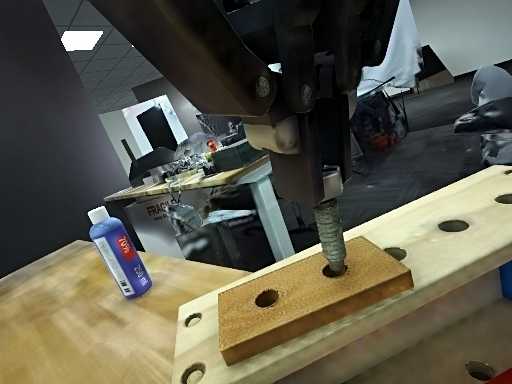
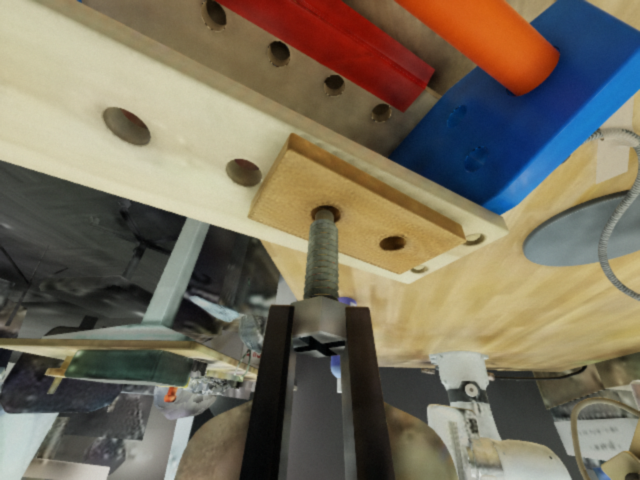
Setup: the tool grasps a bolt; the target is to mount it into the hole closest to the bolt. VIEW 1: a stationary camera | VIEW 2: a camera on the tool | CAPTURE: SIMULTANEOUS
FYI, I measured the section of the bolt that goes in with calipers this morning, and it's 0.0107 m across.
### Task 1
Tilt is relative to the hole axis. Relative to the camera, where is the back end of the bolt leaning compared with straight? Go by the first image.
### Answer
Toward the camera

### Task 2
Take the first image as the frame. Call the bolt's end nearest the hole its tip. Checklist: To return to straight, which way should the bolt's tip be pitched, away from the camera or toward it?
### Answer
The tip should be pitched 5° toward the camera.

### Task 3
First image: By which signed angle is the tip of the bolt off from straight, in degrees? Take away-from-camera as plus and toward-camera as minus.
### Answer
+5°

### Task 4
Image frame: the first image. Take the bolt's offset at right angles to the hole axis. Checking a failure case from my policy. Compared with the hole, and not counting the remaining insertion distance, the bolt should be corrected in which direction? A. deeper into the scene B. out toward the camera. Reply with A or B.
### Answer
A

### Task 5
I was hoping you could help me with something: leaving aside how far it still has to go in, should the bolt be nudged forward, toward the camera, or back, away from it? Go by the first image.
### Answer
back

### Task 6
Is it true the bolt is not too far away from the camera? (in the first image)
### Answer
Yes

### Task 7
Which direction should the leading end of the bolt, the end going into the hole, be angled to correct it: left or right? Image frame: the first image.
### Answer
right

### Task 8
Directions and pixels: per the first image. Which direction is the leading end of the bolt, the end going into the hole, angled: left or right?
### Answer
left

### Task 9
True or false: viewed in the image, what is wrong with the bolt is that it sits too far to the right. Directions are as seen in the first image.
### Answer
True

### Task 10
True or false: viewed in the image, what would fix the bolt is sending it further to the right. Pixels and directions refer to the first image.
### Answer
False
